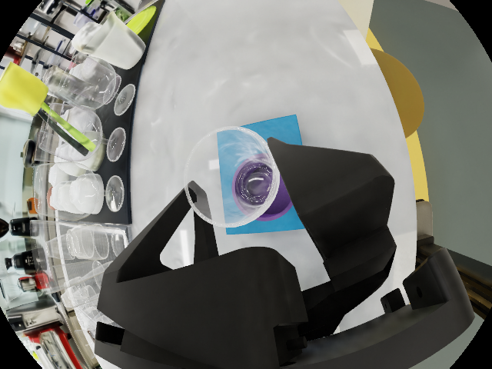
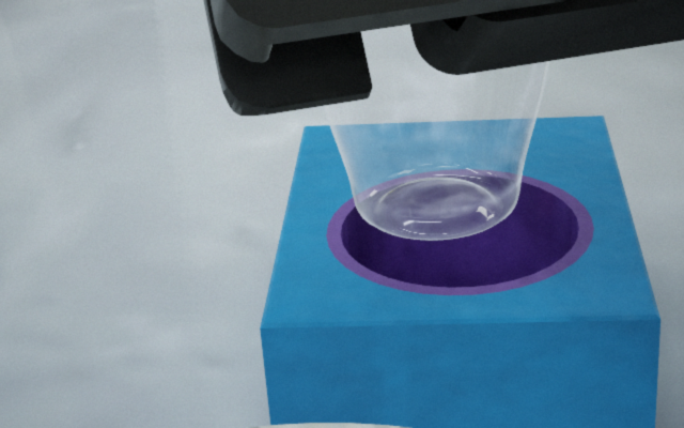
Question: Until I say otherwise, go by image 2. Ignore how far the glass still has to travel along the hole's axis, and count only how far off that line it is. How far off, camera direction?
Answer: 2.6 mm too far from the camera.
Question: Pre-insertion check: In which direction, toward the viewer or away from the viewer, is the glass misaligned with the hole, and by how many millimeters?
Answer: Away from the viewer, 2.6 mm
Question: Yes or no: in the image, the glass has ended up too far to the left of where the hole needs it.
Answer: Yes
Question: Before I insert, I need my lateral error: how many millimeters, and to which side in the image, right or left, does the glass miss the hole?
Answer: 4.5 mm, left
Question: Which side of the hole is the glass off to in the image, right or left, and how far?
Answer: Left, 4.5 mm
